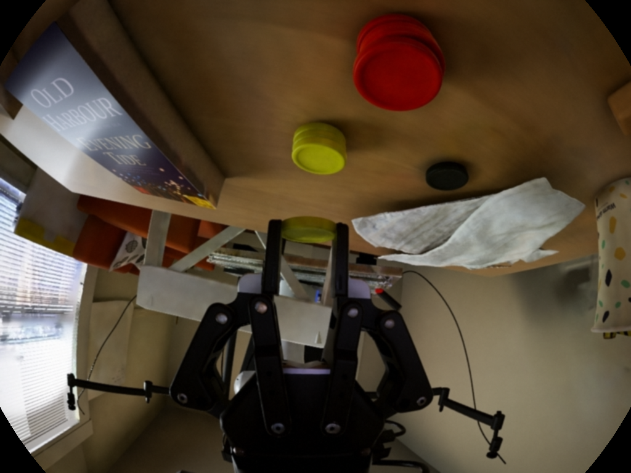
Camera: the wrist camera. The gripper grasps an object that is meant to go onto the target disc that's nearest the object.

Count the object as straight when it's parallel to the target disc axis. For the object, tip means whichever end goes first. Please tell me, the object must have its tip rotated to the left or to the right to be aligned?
To the right.

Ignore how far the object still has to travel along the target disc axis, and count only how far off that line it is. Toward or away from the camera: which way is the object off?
Away from the camera

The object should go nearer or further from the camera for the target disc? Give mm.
Nearer, 6 mm.
